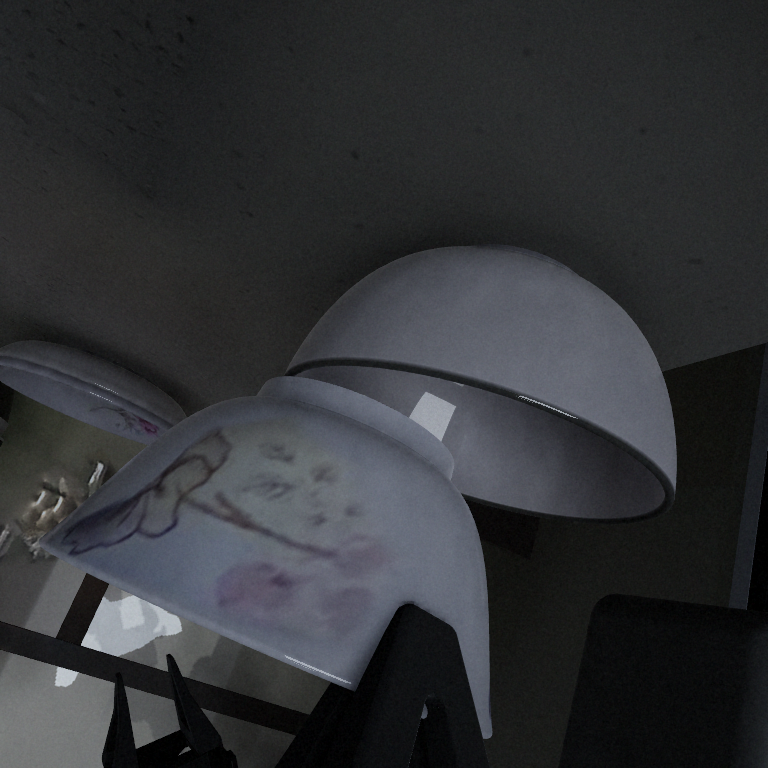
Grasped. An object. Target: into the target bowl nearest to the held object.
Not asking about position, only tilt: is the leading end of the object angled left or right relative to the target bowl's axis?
right

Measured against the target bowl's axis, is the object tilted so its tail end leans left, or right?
left

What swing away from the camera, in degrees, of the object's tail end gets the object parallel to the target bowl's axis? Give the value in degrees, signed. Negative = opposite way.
+2

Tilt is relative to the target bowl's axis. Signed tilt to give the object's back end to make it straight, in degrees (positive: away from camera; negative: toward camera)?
+2°

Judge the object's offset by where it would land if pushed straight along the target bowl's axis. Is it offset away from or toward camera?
Toward

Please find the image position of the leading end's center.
(357, 428)

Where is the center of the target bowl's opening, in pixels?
(463, 456)

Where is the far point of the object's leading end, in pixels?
(355, 456)

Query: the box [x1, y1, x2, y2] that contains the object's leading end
[263, 374, 455, 474]

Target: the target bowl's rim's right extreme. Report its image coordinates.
(646, 518)

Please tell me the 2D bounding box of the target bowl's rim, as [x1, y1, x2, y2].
[287, 367, 664, 522]

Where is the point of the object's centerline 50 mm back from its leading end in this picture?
(281, 603)

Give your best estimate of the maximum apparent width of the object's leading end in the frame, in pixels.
207 px

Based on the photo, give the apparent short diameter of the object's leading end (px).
61 px

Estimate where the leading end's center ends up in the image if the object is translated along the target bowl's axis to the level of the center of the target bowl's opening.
(361, 418)
